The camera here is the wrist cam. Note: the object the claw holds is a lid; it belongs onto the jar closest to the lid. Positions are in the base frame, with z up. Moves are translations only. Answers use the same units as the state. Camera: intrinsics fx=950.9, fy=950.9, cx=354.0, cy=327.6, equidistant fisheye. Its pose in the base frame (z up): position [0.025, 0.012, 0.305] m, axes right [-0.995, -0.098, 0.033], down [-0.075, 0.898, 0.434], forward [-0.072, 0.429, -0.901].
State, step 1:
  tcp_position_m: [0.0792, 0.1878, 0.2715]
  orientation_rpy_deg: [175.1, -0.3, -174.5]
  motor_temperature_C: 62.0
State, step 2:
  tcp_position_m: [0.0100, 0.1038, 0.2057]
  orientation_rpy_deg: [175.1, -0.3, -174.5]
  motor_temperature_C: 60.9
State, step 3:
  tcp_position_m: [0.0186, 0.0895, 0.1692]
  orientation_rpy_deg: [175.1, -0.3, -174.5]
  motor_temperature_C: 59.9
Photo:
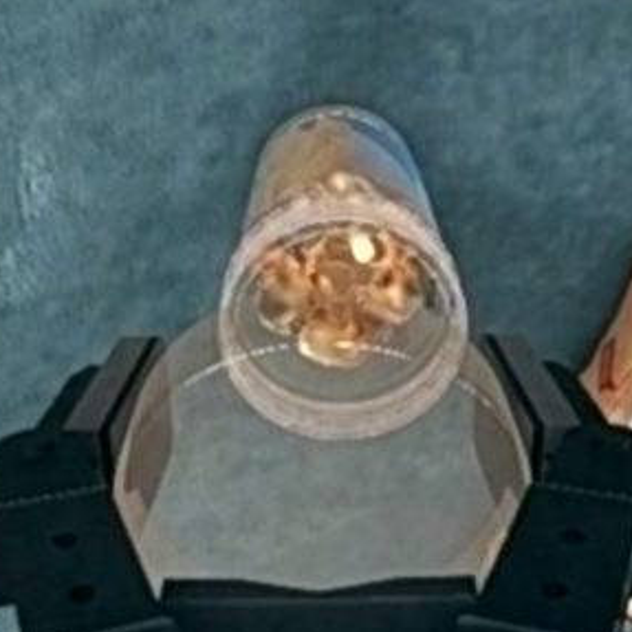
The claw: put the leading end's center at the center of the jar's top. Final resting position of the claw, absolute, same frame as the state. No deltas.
[0.0125, 0.1056, 0.0943]
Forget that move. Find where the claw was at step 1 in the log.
[0.0792, 0.1878, 0.2715]
